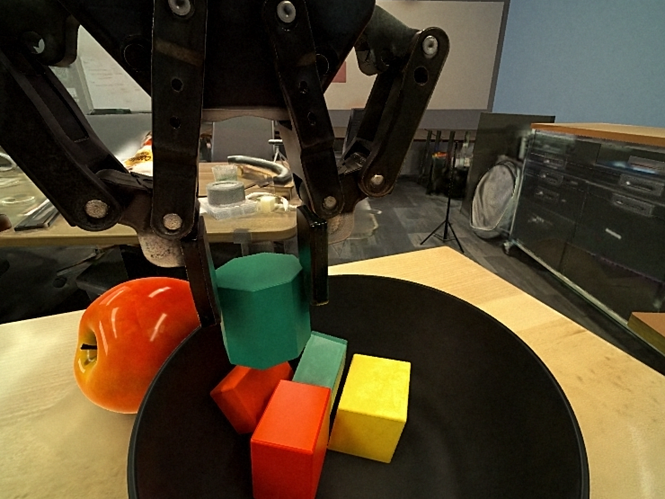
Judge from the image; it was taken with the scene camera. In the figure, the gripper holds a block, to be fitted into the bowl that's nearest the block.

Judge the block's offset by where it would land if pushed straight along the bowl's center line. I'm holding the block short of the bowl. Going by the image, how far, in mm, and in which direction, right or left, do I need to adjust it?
38.2 mm, right

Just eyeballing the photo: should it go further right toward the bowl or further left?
It should go further right.

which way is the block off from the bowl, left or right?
left

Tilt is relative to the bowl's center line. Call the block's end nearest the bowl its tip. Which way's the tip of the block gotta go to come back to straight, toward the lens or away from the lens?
Away

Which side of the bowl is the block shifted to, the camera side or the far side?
The far side, 17.4 mm.

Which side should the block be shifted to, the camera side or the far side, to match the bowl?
The camera side, 17.4 mm.

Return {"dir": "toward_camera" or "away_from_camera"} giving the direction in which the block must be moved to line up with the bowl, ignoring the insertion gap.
{"dir": "toward_camera"}
